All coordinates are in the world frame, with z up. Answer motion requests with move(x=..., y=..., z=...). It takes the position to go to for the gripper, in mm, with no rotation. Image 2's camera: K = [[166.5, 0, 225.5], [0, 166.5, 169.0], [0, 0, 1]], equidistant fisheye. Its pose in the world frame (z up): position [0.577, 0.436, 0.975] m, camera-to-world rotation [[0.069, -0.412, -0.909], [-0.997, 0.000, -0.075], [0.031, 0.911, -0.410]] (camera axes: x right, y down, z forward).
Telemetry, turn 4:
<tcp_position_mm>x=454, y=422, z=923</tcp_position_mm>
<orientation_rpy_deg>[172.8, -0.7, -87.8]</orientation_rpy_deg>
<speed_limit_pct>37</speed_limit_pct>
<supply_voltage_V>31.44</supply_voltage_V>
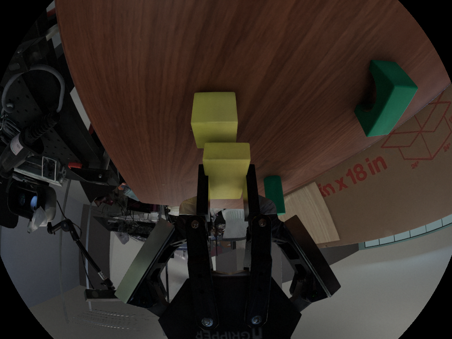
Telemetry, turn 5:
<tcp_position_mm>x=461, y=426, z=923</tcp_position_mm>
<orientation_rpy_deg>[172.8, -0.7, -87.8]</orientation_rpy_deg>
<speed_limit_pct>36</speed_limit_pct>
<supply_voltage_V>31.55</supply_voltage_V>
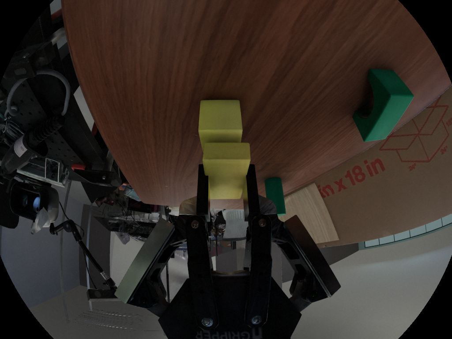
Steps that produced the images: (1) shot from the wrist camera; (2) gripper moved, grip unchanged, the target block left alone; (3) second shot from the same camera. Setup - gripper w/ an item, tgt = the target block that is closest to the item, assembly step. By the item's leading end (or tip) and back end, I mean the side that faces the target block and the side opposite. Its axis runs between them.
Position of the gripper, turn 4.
x=454, y=422, z=923
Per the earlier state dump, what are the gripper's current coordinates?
x=461, y=426, z=923
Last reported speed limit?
36%
